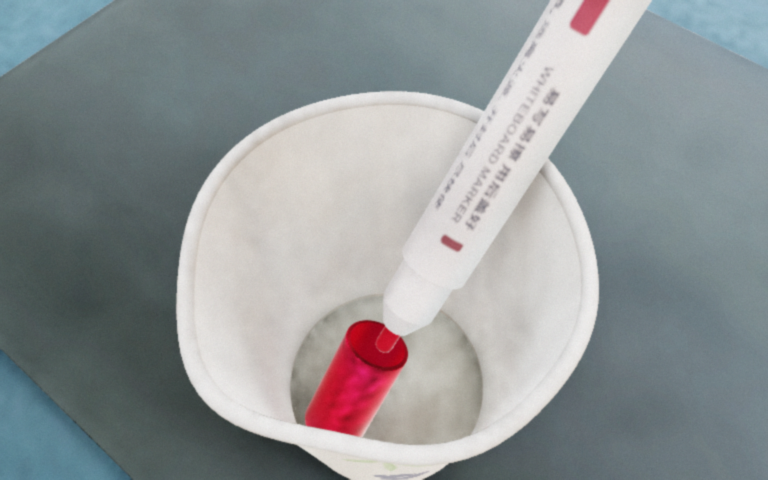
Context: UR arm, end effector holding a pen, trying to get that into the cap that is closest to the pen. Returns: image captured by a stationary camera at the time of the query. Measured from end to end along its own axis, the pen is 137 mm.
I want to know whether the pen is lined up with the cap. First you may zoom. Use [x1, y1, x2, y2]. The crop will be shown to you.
[310, 230, 510, 430]
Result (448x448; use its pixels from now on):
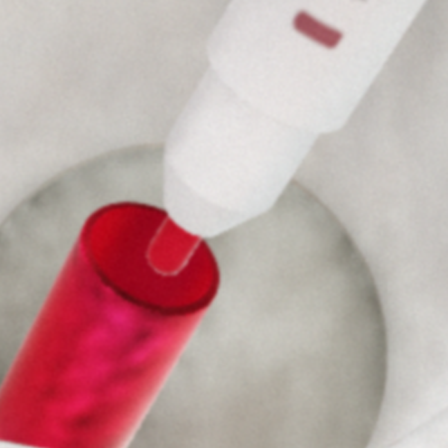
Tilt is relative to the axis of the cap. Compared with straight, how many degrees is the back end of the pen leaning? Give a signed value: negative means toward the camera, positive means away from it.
+6.8°
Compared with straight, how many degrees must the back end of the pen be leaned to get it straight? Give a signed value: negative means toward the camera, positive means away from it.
-6.8°
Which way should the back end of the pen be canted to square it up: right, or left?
It should be canted left.
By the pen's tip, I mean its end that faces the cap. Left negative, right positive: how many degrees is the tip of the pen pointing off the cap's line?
-2.5°
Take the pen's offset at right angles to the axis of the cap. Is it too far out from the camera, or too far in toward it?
Too far in toward the camera, 6.0 mm.
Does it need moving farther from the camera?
Yes.
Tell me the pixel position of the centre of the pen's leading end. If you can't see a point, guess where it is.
[159, 266]
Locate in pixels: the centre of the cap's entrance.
[152, 255]
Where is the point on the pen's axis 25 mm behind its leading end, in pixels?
[281, 73]
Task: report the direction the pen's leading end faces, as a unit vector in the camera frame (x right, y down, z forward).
[-0.45, 0.78, 0.44]
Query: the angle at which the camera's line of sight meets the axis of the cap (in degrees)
49.3°
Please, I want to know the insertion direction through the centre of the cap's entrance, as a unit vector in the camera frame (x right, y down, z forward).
[-0.38, 0.76, 0.54]
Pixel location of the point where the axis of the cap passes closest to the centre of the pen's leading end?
[167, 227]
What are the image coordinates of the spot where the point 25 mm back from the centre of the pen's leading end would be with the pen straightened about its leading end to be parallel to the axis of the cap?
[263, 81]
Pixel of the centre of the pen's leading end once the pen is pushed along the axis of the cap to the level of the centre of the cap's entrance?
[143, 295]
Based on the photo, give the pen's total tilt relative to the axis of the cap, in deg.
7.3°
